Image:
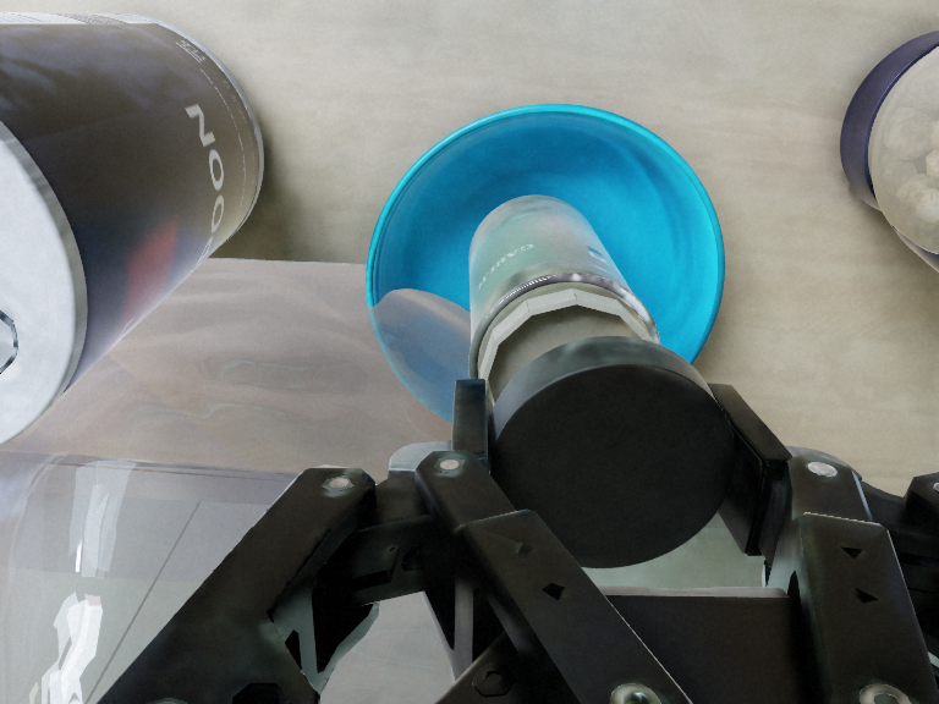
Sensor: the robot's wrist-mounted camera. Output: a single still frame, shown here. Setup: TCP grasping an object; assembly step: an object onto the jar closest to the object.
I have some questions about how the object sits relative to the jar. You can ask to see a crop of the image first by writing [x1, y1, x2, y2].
[350, 190, 740, 580]
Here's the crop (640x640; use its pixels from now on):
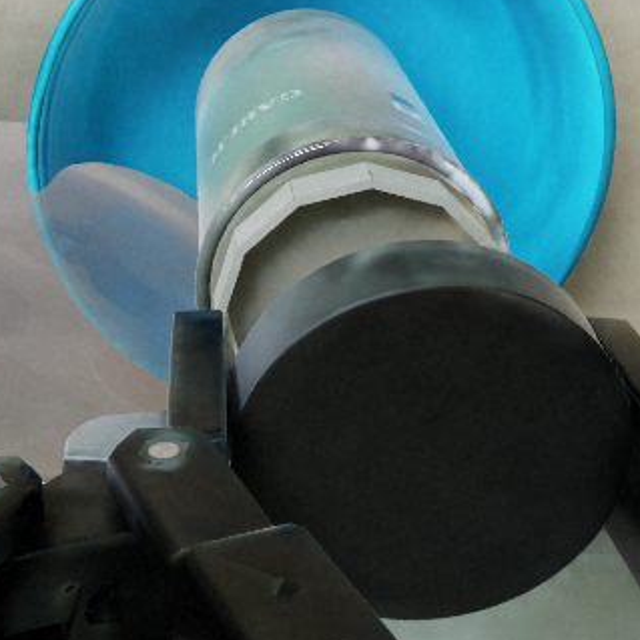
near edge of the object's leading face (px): (361, 248)
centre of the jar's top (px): (362, 317)
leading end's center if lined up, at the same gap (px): (388, 402)
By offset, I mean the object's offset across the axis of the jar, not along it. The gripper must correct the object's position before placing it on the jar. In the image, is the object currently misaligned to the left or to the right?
To the right
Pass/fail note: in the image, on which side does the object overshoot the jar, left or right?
Right
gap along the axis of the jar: 24.3 mm
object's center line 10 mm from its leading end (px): (427, 454)
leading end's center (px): (413, 411)
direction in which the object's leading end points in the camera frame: [-0.01, -0.43, 0.90]
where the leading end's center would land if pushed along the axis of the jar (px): (384, 325)
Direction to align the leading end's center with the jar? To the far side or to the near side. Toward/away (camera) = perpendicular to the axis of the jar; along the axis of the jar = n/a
near side
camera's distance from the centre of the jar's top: 17.8 cm
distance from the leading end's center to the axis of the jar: 3.6 mm
